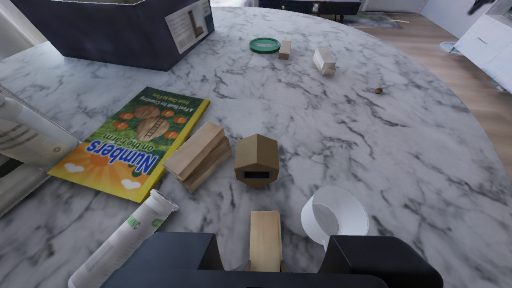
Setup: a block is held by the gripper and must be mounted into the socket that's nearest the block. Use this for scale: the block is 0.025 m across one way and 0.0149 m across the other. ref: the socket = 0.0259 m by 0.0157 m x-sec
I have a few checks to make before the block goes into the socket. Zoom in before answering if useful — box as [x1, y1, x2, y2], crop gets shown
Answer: [190, 118, 360, 288]
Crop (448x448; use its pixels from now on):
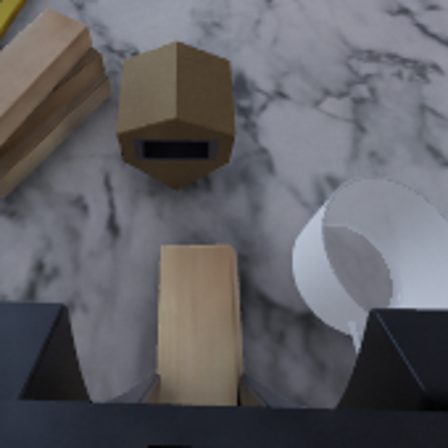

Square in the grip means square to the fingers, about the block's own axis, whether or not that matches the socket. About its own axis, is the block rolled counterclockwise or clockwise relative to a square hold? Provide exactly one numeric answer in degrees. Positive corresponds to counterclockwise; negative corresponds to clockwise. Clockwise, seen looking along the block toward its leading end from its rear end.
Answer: +13

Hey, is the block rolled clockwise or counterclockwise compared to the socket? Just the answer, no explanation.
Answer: Counterclockwise

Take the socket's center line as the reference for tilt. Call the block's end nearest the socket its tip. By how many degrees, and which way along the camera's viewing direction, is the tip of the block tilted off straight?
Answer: 4° toward the camera

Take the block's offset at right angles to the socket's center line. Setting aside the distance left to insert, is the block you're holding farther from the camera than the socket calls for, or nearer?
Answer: Farther

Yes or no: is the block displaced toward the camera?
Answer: No

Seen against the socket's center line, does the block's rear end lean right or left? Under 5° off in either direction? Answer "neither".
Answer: neither

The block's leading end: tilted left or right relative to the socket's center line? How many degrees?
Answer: 0°

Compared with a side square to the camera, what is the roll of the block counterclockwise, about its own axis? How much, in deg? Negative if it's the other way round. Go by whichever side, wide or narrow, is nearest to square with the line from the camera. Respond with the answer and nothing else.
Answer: +12

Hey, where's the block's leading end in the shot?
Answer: (199, 248)

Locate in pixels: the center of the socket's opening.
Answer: (176, 150)

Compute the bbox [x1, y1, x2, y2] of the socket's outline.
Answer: [140, 140, 211, 159]

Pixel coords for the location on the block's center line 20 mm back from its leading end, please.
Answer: (200, 312)

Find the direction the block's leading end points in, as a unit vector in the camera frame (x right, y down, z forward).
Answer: [0.02, -0.85, 0.52]

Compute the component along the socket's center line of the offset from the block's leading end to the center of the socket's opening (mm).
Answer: 32.3 mm

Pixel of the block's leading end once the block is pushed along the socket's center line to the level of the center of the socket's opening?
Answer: (197, 163)

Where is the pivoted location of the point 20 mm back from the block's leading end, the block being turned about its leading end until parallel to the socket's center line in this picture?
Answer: (200, 312)
